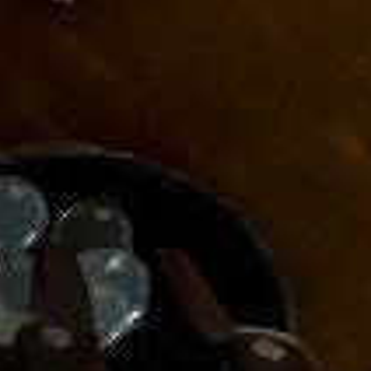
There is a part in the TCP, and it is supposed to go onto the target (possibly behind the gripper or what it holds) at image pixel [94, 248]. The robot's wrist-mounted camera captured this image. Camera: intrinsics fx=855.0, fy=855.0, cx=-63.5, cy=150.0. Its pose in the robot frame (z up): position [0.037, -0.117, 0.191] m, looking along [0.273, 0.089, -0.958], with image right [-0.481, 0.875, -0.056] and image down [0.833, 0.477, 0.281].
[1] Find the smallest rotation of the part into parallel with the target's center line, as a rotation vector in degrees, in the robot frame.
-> [4, -4, 0]
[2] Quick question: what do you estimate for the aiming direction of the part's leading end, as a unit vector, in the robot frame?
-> [-0.07, -0.06, -1.00]
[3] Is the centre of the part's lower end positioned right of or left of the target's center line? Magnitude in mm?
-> Left, 0.7 mm
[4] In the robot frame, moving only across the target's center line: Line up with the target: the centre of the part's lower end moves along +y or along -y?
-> +y
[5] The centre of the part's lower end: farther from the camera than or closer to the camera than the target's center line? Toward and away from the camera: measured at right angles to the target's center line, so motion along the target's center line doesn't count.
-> Closer
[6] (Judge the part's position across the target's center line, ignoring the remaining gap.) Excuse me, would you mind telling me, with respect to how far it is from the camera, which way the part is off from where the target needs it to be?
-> Too near the camera
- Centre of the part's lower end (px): (101, 284)
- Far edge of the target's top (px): (101, 271)
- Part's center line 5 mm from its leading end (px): (105, 297)
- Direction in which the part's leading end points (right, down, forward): [0.04, -0.37, 0.93]
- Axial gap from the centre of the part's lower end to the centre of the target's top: 22.7 mm
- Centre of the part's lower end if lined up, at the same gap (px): (108, 293)
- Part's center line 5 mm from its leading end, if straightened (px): (105, 295)
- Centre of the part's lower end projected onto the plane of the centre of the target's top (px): (88, 240)
